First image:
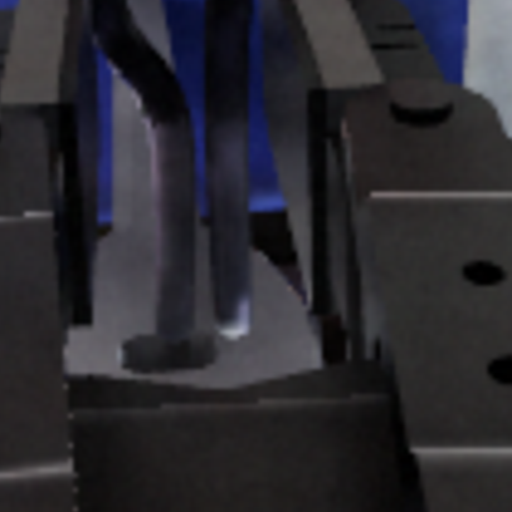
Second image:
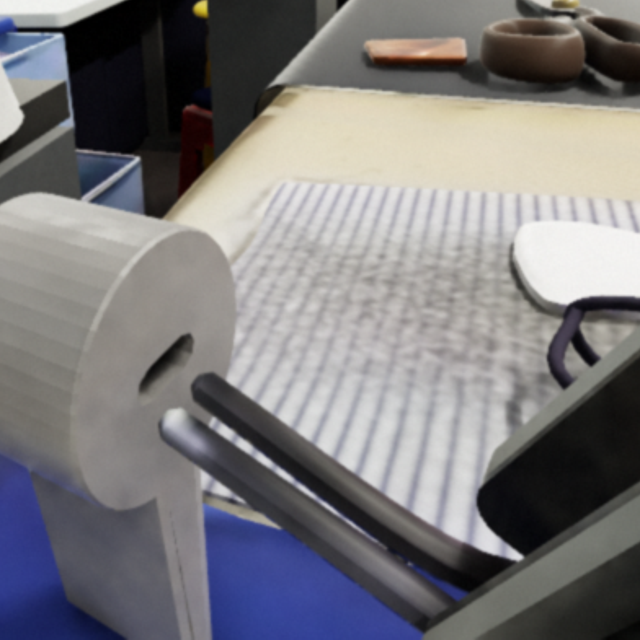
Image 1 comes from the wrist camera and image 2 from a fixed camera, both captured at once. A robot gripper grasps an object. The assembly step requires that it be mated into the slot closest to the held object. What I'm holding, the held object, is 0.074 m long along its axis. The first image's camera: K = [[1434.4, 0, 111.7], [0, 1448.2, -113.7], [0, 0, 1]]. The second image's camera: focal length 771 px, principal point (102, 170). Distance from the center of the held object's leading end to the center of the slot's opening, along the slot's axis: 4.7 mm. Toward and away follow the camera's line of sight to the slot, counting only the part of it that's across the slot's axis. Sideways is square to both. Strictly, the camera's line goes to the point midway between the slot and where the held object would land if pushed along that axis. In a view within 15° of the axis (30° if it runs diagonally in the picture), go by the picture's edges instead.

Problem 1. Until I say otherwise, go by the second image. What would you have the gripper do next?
Tilt the object's rear end 15 deg up in the image and 14 deg towards the camera, pivoting on its leading end. Shift the object 2.9 mm up in the image and 3.2 mm away from the camera. Then push it straight in.
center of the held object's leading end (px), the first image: (203, 335)
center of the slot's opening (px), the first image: (169, 352)
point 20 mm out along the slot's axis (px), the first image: (166, 274)
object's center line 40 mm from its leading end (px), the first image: (204, 61)
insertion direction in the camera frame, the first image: [0.04, 0.68, 0.73]
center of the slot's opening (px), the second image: (167, 368)
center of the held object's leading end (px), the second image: (179, 397)
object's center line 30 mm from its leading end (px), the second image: (410, 570)
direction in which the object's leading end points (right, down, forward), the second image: [-0.76, -0.47, 0.45]
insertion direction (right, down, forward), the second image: [-0.78, -0.15, 0.60]
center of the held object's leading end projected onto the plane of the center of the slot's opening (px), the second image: (147, 385)
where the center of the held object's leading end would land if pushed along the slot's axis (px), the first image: (203, 352)
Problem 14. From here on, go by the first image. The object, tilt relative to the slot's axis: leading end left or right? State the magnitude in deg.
0 deg
